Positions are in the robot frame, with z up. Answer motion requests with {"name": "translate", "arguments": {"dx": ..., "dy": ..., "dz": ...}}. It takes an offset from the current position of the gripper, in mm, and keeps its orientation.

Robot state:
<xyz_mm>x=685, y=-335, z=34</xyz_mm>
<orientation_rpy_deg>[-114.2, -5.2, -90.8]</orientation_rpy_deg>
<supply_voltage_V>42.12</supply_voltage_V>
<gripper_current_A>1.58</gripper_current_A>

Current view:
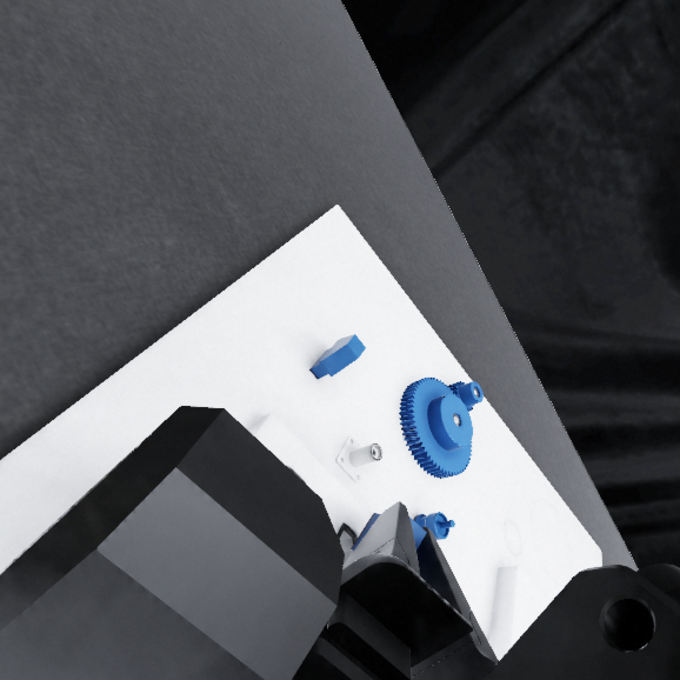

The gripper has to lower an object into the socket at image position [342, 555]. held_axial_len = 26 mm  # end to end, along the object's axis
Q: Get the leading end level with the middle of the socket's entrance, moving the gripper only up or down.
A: {"name": "translate", "arguments": {"dx": 0, "dy": 0, "dz": -8}}
